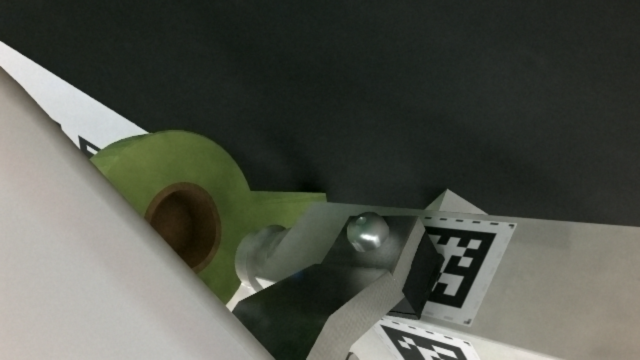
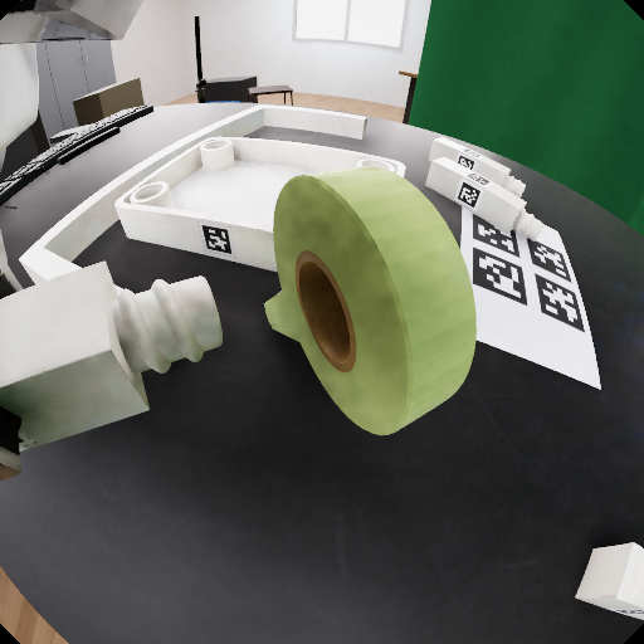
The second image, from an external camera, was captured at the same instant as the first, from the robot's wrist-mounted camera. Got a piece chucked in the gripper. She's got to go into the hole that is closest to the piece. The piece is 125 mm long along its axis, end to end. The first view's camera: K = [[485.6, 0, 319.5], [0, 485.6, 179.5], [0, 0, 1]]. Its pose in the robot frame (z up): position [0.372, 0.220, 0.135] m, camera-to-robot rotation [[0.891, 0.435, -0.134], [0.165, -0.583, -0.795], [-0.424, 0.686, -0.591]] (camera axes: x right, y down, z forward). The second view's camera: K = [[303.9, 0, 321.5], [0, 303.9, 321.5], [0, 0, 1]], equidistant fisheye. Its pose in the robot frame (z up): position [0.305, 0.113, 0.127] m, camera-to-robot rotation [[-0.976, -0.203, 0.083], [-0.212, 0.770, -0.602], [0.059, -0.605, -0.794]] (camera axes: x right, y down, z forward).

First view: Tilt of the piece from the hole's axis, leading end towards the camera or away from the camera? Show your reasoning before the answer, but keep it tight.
If it were straight, the piece would be seen about 45° from end-on
It's seen about 39° from end-on
Its rear end leans 45 - 39 = 6° towards the camera, so its leading end points away from the camera
=> away

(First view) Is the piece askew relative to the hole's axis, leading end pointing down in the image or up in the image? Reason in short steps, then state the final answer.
Leading end at [257, 258]
50 mm back along its center line: [371, 283]
If it were straight, that would be at [384, 268]
The difference has a component of 15.4 px down in the image
At about 3.71 px/mm, that's 15.4 / 3.71 = 4.2 mm
Its rear end leans asin(4.2 / 50) = 5° that way, so its leading end points up in the image
=> up

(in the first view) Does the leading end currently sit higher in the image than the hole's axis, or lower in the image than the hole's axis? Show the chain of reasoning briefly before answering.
Leading end at [257, 258], hole at [185, 229]
Gap along the axis ≈ 26.8 mm
Pushed straight in, it lands at [207, 254]
Its miss has a component of 23.0 px down in the image
Scale that way ≈ 2.74 px/mm
Offset = 23.0 / 2.74 = 8.4 mm
=> lower

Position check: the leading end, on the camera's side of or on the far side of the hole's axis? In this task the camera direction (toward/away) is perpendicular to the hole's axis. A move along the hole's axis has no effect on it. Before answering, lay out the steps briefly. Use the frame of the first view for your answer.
The first view: leading end at [257, 258], hole at [185, 229]
The second view: leading end at [212, 310], hole at [321, 313]
Let g be the gap along the axis, d the offset away from the first view's camera, and s the offset downward in the first view
s ≈ 8.4 mm
In the first view it looks 24.6 mm out along the axis: 0.6 g + 0.8 d - 0.03 s = 24.6
In the second view it looks 27.9 mm out along the axis: 0.94 g + 0.32 d - 0.1 s = 27.9
Solving: g = 26.9 mm, d = 10.9 mm
=> far side

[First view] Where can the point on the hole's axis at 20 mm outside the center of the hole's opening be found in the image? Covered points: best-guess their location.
[222, 231]

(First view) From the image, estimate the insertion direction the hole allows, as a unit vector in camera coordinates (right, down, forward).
[-0.79, 0.04, 0.61]

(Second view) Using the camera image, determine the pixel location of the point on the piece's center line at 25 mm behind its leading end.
[127, 336]

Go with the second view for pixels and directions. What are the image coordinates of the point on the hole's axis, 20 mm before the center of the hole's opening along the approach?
[251, 339]

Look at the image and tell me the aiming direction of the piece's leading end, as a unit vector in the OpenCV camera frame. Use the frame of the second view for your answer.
[0.85, -0.28, 0.45]

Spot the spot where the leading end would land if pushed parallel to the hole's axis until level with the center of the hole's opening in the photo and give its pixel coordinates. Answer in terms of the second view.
[299, 280]

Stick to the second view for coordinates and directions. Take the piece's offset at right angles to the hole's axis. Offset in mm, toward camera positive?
-8.8 mm

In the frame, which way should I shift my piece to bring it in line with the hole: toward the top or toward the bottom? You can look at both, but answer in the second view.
bottom

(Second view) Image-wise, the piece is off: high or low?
High
